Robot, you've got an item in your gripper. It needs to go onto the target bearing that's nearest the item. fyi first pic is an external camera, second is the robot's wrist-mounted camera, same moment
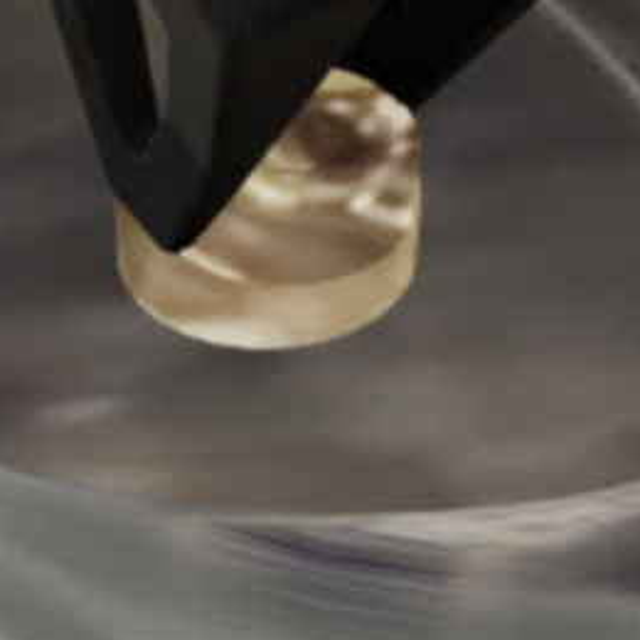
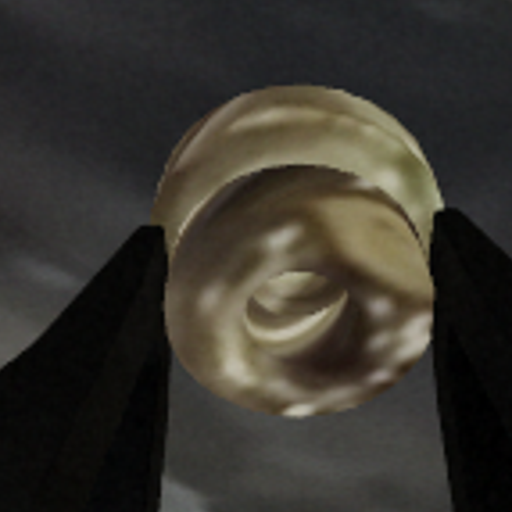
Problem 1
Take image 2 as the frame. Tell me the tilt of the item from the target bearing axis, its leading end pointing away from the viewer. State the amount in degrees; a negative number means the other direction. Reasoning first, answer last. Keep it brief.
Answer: Leading end at (298, 275)
10 mm back along its center line: (300, 318)
If it were straight, that would be at (299, 317)
The difference has a component of 0.9 px away from the viewer
At about 6.4 px/mm, that's 0.9 / 6.4 = 0.1 mm
Its back end leans asin(0.1 / 10) = 1° that way, so its leading end points toward the viewer
=> -1
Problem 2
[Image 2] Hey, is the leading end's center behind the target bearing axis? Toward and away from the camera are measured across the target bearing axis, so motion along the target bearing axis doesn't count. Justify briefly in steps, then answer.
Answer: Image 2: leading end at (298, 275), target bearing at (298, 250)
Image 1: leading end at (283, 202), target bearing at (266, 191)
Let g be the gap along the axis, d the offset away from image 2's camera, and s the offset to the right in image 2
s ≈ -0.1 mm
In image 2 it looks 3.4 mm out along the axis: 0.52 g + 0.86 d = 3.4
In image 1 it looks -1.4 mm out along the axis: 0.8 g - 0.48 d + 0.36 s = -1.4
Solving: g = 0.5 mm, d = 3.7 mm
=> yes
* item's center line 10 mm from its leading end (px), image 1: (285, 139)
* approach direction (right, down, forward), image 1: [0.08, 0.71, 0.70]
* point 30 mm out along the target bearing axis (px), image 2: (302, 394)
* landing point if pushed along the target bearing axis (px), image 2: (298, 273)
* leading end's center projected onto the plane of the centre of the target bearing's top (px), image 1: (283, 204)
